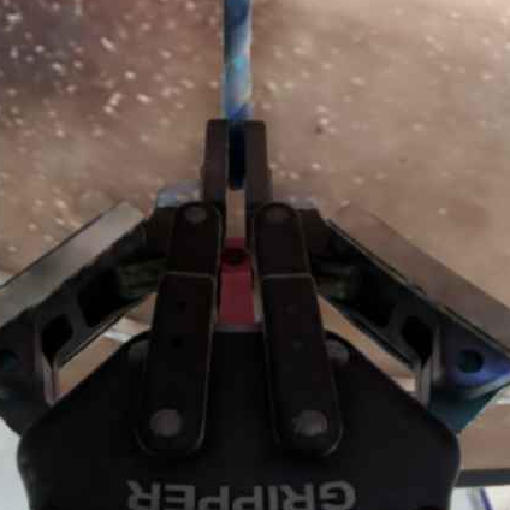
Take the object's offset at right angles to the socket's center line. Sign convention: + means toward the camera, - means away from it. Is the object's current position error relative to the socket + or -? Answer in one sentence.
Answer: The error is +.
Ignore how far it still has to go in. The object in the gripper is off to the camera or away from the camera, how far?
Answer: To the camera, 1.9 mm.
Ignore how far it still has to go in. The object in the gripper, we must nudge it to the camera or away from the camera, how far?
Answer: Away from the camera, 1.9 mm.
